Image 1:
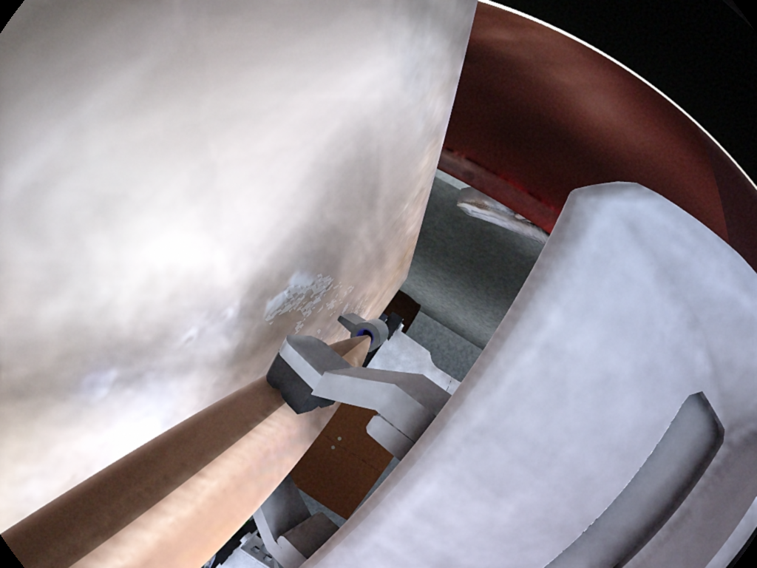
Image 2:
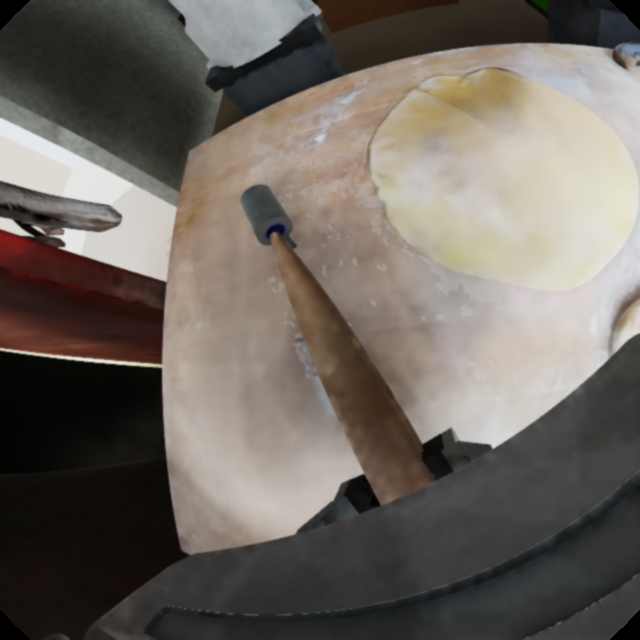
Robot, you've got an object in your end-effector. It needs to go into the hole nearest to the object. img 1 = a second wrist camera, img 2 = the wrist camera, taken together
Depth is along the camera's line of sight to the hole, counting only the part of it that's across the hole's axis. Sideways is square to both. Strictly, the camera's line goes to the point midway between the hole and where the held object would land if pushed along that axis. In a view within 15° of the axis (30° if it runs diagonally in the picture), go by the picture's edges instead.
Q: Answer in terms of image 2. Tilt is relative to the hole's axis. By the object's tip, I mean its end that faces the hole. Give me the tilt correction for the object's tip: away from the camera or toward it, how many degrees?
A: Toward the camera, 3°
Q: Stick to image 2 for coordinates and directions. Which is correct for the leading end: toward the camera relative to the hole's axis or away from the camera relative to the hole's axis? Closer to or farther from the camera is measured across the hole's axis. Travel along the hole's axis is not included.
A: toward
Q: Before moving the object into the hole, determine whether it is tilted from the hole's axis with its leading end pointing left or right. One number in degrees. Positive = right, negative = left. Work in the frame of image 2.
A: 1
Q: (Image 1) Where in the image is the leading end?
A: (367, 339)
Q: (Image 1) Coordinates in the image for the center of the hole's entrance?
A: (364, 337)
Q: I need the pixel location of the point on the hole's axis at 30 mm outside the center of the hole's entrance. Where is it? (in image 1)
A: (353, 343)
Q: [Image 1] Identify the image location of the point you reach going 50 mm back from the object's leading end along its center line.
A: (351, 353)
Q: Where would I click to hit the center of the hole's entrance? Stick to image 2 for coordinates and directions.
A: (275, 231)
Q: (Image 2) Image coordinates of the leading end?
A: (273, 234)
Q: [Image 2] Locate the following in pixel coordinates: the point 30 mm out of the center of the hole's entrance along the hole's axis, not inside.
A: (295, 266)
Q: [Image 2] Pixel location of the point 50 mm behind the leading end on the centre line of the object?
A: (307, 296)
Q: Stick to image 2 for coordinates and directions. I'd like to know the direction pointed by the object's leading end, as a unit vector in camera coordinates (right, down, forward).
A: [-0.43, -0.80, 0.42]
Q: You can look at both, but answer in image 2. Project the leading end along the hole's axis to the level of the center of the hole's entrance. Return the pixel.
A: (272, 231)
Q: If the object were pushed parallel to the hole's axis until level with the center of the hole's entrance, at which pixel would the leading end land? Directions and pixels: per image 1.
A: (368, 338)
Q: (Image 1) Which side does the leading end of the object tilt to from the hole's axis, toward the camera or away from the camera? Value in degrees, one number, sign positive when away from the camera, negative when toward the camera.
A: 2
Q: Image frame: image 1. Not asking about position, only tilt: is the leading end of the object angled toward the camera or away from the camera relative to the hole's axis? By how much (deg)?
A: away, 2°
